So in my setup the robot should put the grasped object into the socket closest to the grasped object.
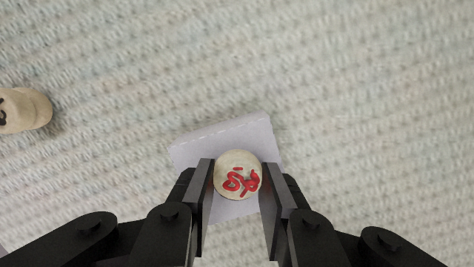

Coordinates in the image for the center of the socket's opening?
(236, 178)

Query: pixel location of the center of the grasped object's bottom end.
(237, 168)

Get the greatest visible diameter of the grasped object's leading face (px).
46 px

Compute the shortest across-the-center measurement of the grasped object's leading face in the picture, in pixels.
40 px

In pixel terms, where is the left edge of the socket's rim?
(211, 178)

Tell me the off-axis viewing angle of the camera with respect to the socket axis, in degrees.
26°

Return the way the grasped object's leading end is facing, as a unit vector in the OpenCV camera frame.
[0.00, -0.35, 0.94]

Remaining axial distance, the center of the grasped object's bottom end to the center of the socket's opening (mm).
2 mm

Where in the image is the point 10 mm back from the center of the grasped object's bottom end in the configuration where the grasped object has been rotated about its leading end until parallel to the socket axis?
(237, 177)

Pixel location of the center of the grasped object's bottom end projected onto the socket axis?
(236, 179)

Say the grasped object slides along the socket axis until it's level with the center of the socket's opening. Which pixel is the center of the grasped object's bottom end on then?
(237, 167)

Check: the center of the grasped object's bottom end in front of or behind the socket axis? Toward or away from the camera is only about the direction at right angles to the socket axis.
In front

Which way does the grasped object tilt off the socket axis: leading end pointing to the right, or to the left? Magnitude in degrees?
0°

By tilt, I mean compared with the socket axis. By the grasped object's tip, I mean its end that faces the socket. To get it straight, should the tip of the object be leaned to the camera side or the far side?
Lean it 6° to the far side.

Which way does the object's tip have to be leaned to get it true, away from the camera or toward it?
Away
